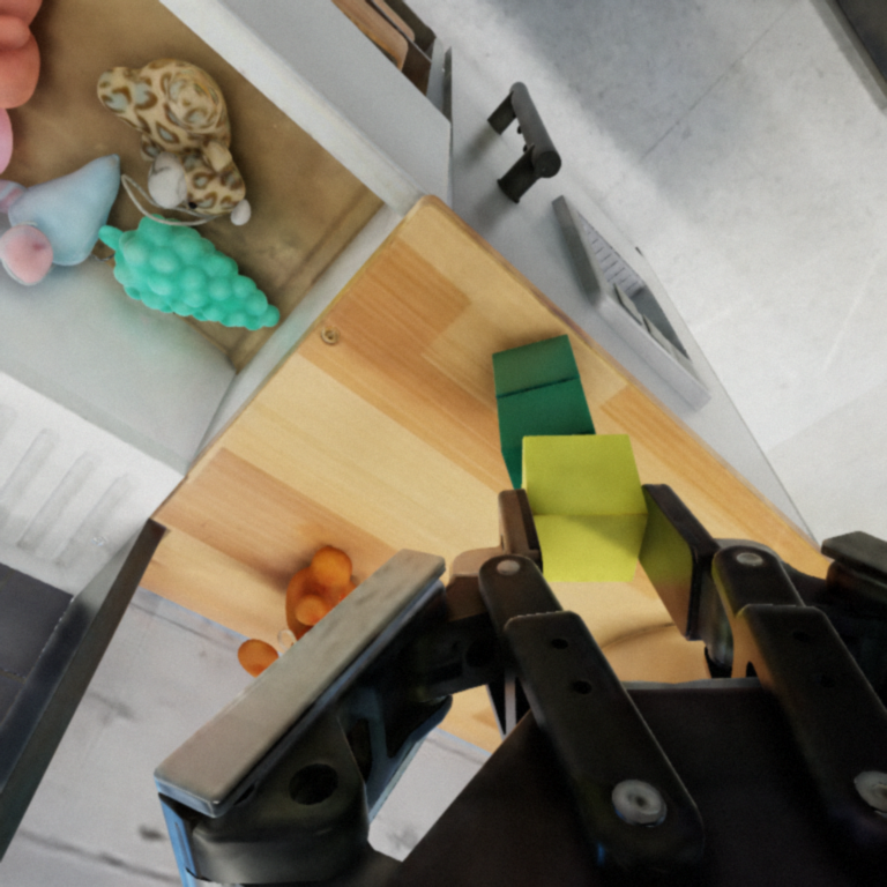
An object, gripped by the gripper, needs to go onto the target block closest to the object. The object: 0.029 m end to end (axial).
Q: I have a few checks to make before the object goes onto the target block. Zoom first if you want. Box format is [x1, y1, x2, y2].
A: [430, 350, 710, 630]
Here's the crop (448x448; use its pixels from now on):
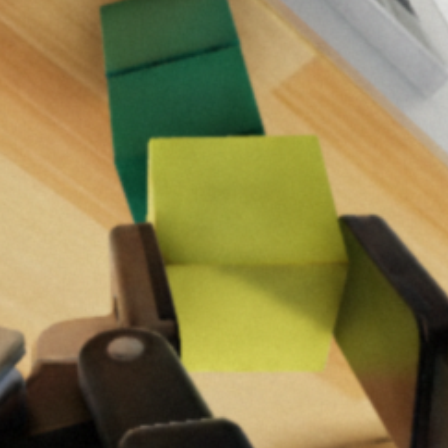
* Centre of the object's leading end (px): (227, 192)
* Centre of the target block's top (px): (203, 201)
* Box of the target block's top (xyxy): [112, 126, 288, 267]
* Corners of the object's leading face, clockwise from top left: (148, 136), (318, 133), (298, 243), (146, 245)
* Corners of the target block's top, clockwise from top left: (112, 163), (264, 126), (288, 237), (148, 267)
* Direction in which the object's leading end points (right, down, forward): [0.04, -0.69, 0.73]
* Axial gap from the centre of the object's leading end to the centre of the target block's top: 9.4 mm
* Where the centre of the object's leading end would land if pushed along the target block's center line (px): (220, 160)
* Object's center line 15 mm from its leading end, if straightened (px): (239, 249)
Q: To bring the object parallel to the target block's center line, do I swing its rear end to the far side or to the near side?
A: Near side
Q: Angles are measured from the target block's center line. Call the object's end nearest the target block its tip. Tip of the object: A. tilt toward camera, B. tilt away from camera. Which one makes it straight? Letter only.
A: B
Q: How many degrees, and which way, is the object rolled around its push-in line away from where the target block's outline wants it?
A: 14° clockwise.
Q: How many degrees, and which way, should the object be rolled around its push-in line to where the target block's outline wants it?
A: 14° counterclockwise.
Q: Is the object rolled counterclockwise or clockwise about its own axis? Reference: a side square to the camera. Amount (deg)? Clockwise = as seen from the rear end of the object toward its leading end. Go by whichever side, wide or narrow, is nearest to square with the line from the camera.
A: 10° clockwise
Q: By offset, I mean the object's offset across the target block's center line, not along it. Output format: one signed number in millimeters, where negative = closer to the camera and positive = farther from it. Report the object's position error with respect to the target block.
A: -9.4
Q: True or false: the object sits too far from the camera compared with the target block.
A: False
